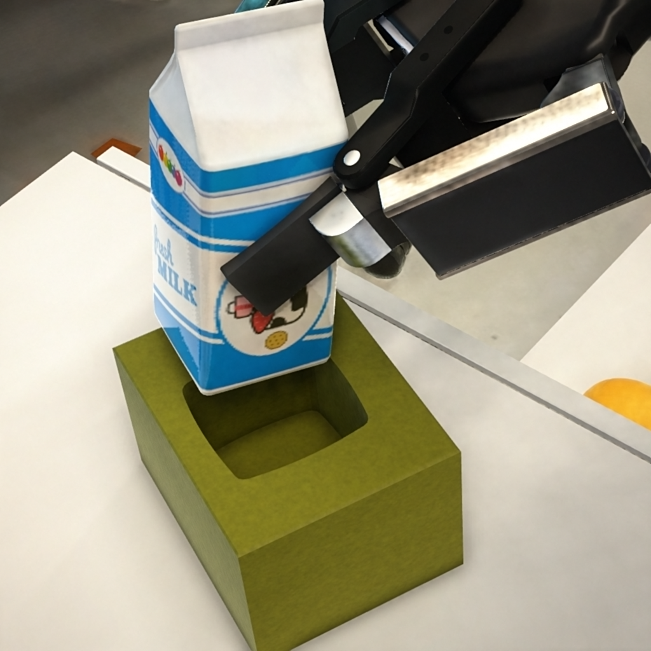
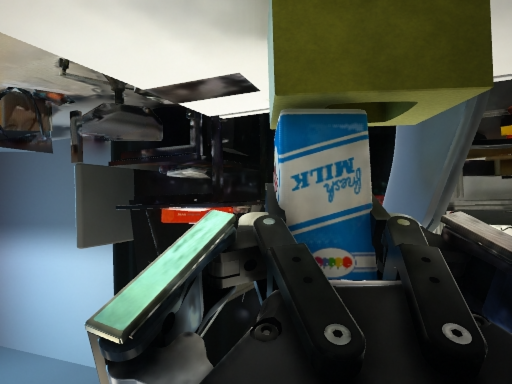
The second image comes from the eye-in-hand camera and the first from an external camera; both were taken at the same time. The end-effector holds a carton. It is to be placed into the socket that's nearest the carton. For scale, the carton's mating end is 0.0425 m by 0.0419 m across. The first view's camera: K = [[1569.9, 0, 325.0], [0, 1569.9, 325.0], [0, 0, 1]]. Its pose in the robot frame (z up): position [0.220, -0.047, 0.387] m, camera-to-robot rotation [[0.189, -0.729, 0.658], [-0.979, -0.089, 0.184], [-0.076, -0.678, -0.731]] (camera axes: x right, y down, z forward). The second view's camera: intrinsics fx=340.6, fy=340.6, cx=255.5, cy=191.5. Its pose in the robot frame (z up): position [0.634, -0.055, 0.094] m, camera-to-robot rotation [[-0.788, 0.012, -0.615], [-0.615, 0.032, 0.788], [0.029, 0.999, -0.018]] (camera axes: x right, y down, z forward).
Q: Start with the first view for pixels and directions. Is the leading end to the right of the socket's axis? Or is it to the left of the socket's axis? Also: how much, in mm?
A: left, 6.1 mm
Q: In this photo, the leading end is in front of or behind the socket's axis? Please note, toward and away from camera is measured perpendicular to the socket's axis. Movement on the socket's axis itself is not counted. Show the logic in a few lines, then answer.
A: The first view: leading end at (241, 339), socket at (274, 403)
The second view: leading end at (315, 124), socket at (360, 114)
Let g be the gap along the axis, d the offset away from the first view's camera, and s the offset to the right in the first view
s ≈ -6.1 mm
In the first view it looks 19.6 mm out along the axis: 0.65 g + 0.76 d + 0.01 s = 19.6
In the second view it looks 2.7 mm out along the axis: 0.98 g - 0.13 d - 0.18 s = 2.7
Solving: g = 4.6 mm, d = 22.0 mm
So: behind
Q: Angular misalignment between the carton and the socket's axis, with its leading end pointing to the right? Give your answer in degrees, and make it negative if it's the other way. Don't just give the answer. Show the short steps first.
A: Leading end at (241, 339)
50 mm back along its center line: (245, 198)
If it were straight, that would be at (219, 211)
The difference has a component of 27.6 px to the right
At about 3.8 px/mm, that's 27.6 / 3.8 = 7.3 mm
Its tail end leans asin(7.3 / 50) = 8° that way, so its leading end points to the left
So: -8
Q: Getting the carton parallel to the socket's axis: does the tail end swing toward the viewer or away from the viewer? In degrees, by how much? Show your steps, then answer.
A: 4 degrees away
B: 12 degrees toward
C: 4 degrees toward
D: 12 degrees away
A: Leading end at (241, 339)
50 mm back along its center line: (245, 198)
If it were straight, that would be at (219, 211)
The difference has a component of 9.9 px away from the viewer
At about 2.56 px/mm, that's 9.9 / 2.56 = 3.9 mm
Its tail end leans asin(3.9 / 50) = 4° that way, so its leading end points toward the viewer
So: C
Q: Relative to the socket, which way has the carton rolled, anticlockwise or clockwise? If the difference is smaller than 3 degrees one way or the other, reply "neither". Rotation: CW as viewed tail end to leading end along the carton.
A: neither
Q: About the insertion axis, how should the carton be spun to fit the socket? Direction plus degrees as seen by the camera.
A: CCW 2°
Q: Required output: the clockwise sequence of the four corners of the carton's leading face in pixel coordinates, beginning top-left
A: (152, 315), (275, 282), (332, 363), (203, 401)
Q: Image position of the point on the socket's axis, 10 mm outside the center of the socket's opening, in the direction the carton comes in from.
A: (270, 380)
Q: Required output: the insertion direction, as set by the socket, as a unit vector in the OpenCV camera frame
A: [0.08, 0.68, 0.73]
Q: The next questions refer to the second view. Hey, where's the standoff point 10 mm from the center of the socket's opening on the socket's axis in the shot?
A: (361, 134)
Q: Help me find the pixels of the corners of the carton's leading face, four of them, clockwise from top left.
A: (280, 107), (367, 107), (343, 137), (274, 137)
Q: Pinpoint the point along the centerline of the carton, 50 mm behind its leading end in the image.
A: (319, 225)
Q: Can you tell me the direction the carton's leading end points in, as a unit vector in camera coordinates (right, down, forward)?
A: [0.00, -0.98, 0.18]
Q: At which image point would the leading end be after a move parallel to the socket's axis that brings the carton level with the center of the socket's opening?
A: (315, 115)
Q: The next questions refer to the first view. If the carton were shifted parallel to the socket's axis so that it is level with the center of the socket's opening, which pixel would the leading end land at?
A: (243, 349)
